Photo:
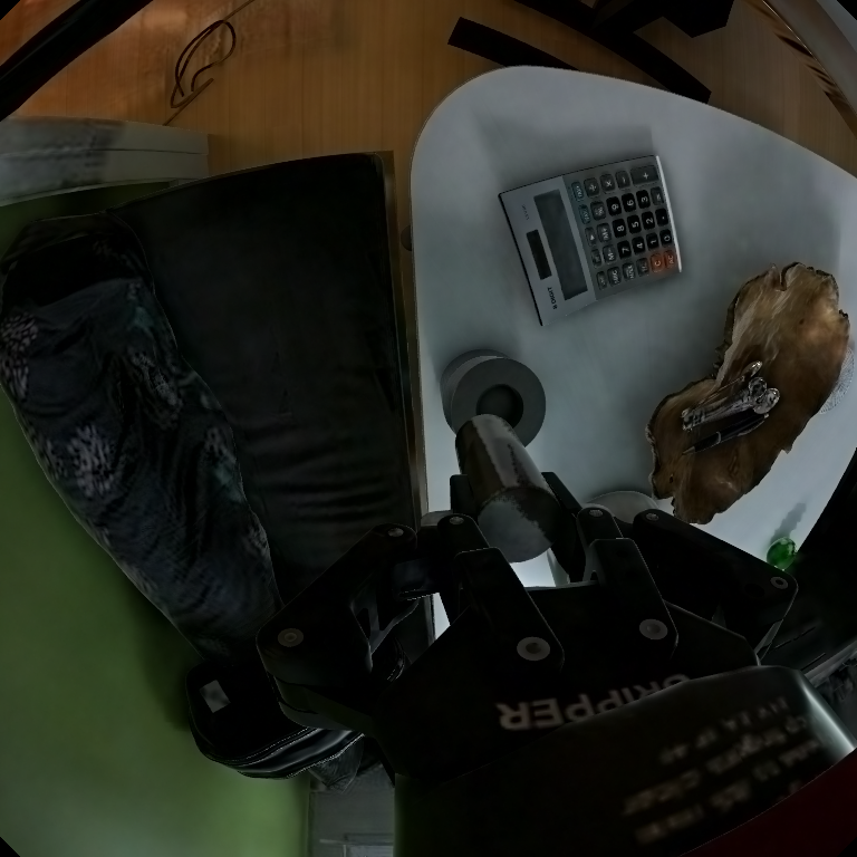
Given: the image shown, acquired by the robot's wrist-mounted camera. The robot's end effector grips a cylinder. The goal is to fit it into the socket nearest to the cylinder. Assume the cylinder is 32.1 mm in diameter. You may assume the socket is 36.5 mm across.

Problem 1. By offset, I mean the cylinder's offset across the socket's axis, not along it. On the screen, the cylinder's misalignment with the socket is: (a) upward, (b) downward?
(b) downward
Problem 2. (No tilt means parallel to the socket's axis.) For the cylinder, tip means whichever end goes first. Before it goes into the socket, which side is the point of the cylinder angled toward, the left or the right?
It's angled toward the right.
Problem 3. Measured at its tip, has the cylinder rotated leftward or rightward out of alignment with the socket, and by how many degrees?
Rightward, 7.1°
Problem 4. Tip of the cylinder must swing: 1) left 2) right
1
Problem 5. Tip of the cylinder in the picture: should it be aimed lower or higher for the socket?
lower
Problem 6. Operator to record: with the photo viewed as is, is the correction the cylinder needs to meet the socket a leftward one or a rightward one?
Rightward
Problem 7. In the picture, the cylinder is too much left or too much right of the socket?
Too much left
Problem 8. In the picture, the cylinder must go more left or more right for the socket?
More right
